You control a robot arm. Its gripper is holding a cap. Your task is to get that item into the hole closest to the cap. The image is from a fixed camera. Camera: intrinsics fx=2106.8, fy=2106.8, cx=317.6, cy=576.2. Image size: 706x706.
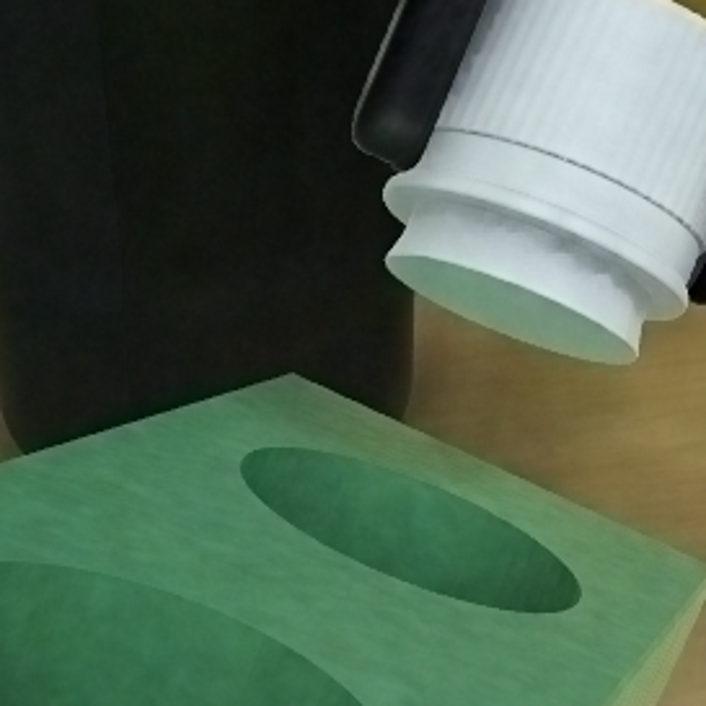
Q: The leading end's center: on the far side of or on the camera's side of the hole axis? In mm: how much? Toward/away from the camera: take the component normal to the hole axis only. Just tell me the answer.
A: Far side, 11.7 mm
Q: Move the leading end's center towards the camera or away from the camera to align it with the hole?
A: Towards
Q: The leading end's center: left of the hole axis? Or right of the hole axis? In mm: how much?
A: Right, 0.9 mm
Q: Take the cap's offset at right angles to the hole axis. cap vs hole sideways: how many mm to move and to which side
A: 0.9 mm, left
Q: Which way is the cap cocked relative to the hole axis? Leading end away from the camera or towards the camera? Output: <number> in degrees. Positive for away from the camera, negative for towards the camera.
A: -20
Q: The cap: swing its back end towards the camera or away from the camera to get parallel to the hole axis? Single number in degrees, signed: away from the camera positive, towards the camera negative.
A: -20
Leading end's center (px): (509, 311)
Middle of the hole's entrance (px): (411, 526)
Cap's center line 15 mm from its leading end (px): (568, 166)
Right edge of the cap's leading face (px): (635, 361)
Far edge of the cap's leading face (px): (500, 333)
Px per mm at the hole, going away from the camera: 3.0
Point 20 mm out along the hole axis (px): (492, 326)
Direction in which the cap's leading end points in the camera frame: [-0.38, 0.93, -0.03]
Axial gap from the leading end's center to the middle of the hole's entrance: 19.9 mm
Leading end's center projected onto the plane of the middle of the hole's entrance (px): (432, 499)
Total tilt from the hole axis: 20°
